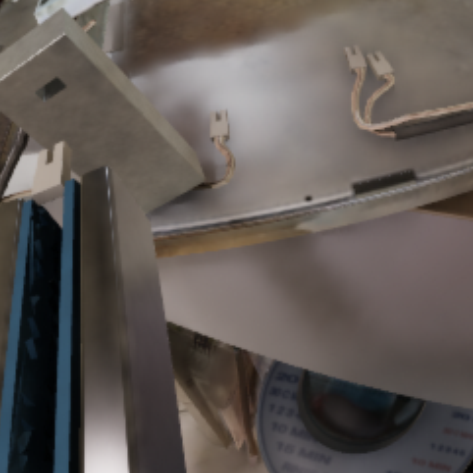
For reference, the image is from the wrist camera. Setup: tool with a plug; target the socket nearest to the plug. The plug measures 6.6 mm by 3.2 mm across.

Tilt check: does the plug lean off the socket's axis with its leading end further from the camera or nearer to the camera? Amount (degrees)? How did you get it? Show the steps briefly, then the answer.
If it were straight, the plug would be seen about 44° from end-on
It's seen about 38° from end-on
Its tail end leans 44 - 38 = 6° nearer to the camera, so its leading end points further from the camera
Final answer: 6° further
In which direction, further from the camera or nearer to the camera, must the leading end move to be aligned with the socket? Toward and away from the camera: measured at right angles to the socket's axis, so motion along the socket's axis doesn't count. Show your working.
Leading end at x=55, y=151, socket at x=50, y=89
Gap along the axis ≈ 28.0 mm
Pushed straight in, it lands at x=50, y=72
Its miss has a component of 17.4 px nearer to the camera
Scale that way ≈ 3.21 px/mm
Offset = 17.4 / 3.21 = 5.4 mm
Final answer: further
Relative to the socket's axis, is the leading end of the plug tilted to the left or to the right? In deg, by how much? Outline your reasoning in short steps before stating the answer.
Leading end at x=55, y=151
10 mm back along its center line: x=51, y=183
If it were straight, that would be at x=57, y=188
The difference has a component of 5.8 px to the left
At about 5.34 px/mm, that's 5.8 / 5.34 = 1.1 mm
Its tail end leans asin(1.1 / 10) = 6° that way, so its leading end points to the right
Final answer: 6° right
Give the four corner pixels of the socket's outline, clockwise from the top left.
x=34, y=92, x=57, y=76, x=67, y=86, x=44, y=102
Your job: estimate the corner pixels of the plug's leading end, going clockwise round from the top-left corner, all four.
x=38, y=151, x=64, y=139, x=72, y=150, x=46, y=162
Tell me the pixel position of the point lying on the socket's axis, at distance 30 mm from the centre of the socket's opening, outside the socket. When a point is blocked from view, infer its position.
x=55, y=176
